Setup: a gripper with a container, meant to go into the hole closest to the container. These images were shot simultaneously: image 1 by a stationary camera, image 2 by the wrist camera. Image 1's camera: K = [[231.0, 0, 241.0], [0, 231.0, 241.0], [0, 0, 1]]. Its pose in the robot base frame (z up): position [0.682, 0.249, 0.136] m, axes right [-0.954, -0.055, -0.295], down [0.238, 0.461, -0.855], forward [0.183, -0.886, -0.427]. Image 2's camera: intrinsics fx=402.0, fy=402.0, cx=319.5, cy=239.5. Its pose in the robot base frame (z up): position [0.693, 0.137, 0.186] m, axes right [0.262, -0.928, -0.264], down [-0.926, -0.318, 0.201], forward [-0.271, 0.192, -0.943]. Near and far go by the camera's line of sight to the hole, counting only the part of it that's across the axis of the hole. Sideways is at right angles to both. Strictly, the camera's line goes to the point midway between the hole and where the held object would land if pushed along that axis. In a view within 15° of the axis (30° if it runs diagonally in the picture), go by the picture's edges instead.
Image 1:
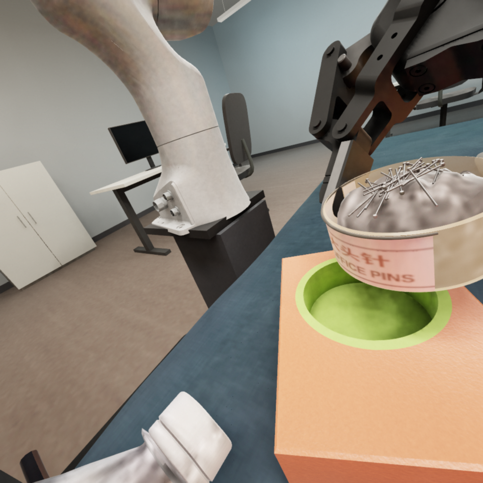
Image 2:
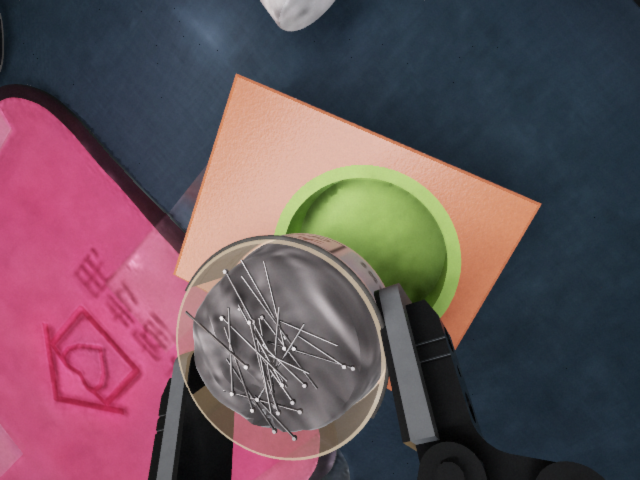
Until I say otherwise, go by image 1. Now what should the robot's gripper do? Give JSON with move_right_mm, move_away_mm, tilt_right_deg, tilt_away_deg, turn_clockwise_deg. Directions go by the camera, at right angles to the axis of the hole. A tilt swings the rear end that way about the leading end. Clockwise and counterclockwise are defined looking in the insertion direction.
{"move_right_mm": -18.8, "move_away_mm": 1.4, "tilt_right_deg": 5, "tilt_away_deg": 5, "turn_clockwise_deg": 0}
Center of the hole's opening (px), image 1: [362, 290]
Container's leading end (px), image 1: [406, 242]
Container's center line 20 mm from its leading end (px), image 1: [402, 201]
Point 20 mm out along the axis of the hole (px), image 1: [359, 259]
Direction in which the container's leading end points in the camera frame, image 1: [0.40, 0.80, 0.45]
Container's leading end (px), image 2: [303, 324]
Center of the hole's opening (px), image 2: [360, 261]
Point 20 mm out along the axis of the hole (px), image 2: [350, 276]
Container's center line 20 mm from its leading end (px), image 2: [279, 345]
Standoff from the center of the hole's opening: 30.3 mm
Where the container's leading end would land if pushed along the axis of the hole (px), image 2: [327, 293]
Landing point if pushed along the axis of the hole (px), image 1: [405, 295]

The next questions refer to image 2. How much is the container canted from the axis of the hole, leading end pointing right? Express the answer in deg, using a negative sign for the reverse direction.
+1

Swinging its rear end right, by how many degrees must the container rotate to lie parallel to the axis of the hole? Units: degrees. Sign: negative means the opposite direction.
+1
